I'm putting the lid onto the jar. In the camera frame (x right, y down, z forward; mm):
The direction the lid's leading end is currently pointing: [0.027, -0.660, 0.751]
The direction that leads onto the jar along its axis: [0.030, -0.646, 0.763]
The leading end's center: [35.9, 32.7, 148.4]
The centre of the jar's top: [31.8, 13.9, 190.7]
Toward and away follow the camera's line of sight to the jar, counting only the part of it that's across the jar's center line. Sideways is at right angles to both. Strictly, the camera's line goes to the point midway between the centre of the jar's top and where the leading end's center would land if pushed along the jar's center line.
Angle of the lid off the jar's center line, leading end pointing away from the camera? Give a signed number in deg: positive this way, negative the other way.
-1
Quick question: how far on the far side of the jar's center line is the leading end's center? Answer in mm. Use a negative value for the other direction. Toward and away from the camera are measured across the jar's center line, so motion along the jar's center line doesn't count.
-11
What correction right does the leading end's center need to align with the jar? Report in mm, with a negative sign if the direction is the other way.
-8
